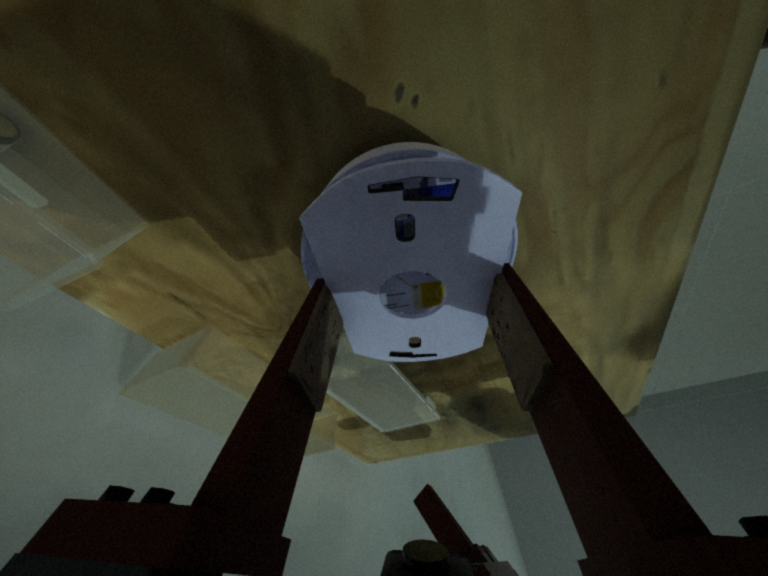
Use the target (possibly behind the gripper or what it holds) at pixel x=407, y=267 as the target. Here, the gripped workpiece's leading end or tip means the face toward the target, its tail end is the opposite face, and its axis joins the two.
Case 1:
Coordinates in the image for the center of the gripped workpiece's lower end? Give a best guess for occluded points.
[410, 293]

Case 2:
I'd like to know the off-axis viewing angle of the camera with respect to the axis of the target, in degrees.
34

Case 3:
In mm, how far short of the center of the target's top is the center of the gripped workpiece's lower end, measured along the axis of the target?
24.0 mm

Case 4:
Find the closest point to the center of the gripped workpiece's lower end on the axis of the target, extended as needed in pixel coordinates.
[412, 301]

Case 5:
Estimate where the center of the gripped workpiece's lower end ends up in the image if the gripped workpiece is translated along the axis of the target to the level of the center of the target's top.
[405, 259]

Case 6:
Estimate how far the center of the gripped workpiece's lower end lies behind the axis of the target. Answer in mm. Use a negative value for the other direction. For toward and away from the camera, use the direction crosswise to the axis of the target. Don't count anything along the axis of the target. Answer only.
-4.1

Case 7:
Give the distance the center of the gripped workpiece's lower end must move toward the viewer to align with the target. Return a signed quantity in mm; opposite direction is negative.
-4.1

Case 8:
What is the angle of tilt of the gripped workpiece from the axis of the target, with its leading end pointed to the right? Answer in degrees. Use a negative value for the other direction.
+4

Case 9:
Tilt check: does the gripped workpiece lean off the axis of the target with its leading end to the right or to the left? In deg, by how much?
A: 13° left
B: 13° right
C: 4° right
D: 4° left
C

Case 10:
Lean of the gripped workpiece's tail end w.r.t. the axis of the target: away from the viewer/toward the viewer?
Away

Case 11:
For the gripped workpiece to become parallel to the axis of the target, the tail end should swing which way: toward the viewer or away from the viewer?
Toward
